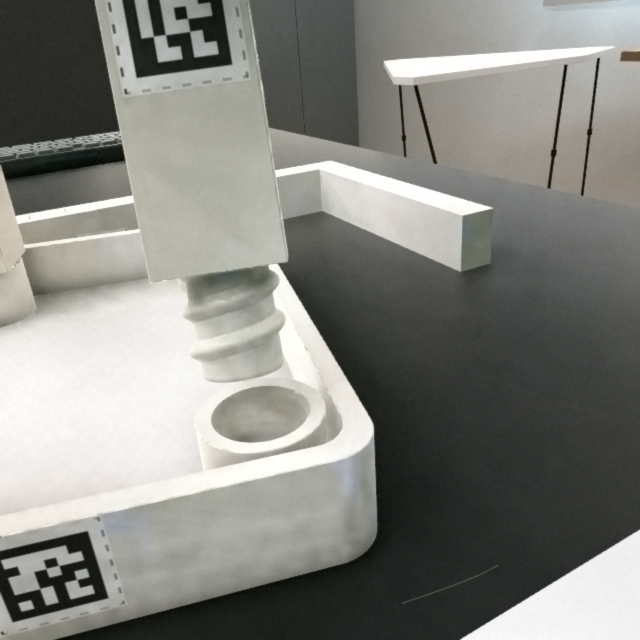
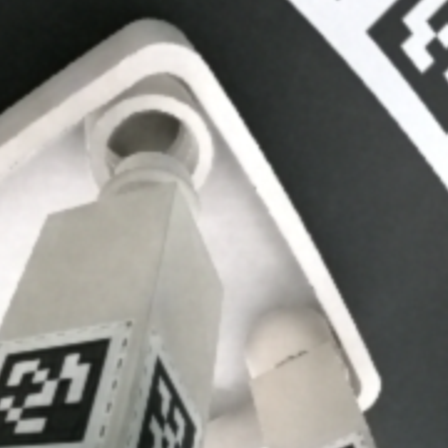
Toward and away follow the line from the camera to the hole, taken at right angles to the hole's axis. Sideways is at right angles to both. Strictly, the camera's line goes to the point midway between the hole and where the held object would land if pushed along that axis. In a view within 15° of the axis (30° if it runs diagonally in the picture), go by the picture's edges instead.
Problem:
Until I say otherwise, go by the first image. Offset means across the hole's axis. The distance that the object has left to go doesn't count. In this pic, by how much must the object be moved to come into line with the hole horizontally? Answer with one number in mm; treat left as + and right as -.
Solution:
-3 mm
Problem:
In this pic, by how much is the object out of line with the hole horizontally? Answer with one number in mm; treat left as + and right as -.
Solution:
+3 mm
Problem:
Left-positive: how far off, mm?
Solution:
3 mm
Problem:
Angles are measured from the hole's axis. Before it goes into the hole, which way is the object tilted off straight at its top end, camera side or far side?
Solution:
Far side
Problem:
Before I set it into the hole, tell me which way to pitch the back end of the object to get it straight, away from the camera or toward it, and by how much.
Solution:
Toward the camera by 17°
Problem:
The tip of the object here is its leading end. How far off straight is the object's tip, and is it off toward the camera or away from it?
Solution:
17°, toward the camera
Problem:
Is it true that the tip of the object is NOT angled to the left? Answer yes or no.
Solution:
yes
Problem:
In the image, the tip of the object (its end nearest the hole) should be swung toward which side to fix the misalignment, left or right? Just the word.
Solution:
left
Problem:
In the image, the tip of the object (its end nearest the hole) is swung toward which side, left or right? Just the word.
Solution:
right
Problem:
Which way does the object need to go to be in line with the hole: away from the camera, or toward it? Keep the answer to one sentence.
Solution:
It needs to go toward the camera.
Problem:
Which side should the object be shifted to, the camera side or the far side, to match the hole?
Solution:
The camera side, 2 mm.
